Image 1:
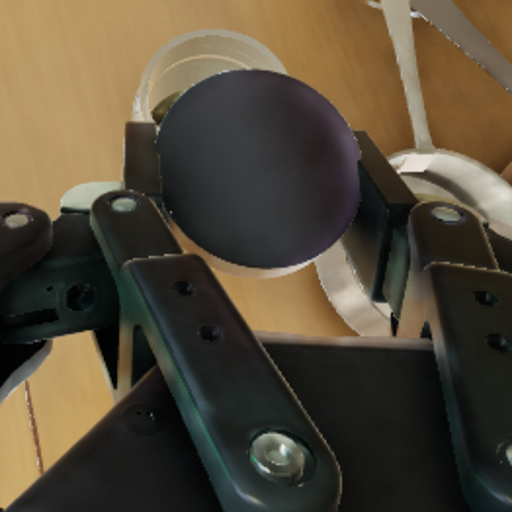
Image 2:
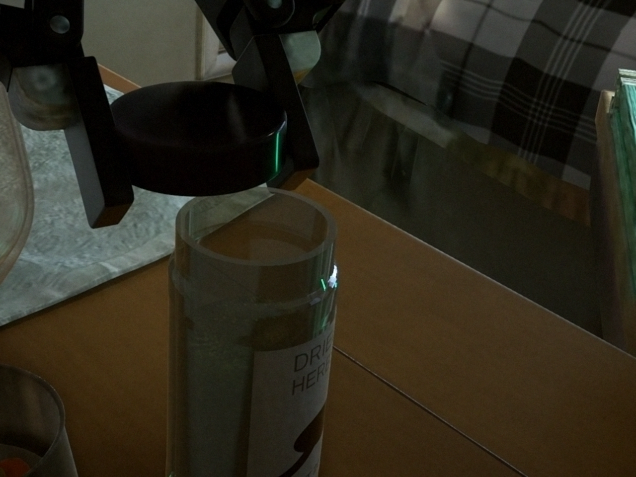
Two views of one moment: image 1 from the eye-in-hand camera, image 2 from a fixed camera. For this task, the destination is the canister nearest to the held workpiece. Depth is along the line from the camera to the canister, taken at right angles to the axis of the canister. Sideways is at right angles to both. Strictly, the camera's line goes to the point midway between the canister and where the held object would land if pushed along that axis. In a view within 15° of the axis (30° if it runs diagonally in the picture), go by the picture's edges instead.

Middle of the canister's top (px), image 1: [216, 95]
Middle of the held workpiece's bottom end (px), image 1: [248, 178]
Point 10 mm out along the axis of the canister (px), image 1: [220, 77]
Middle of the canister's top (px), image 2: [256, 223]
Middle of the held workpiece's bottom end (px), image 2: [197, 157]
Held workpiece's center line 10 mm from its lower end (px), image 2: [196, 119]
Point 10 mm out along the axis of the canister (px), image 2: [259, 185]
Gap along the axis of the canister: 0.0073 m
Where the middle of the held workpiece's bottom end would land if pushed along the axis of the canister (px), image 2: [196, 183]
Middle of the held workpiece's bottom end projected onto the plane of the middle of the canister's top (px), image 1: [243, 188]
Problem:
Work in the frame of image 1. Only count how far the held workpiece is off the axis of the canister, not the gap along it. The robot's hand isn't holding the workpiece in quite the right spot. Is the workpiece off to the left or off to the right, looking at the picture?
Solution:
It's off to the right.
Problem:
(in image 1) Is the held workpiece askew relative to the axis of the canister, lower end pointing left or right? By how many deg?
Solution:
Left, 2 deg
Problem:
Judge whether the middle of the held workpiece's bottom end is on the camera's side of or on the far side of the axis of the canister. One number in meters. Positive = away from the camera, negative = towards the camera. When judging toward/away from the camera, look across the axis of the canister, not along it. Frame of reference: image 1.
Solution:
-0.0208
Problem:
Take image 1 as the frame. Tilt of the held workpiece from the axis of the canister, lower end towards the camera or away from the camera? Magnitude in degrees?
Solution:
Away, 1 deg
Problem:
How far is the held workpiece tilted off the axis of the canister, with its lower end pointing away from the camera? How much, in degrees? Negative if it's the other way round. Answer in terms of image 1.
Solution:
+1
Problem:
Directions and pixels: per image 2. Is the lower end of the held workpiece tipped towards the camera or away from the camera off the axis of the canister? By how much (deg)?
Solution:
Towards, 1 deg
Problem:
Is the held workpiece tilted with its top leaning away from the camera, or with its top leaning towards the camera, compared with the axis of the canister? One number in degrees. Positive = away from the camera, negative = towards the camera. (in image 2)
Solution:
+1
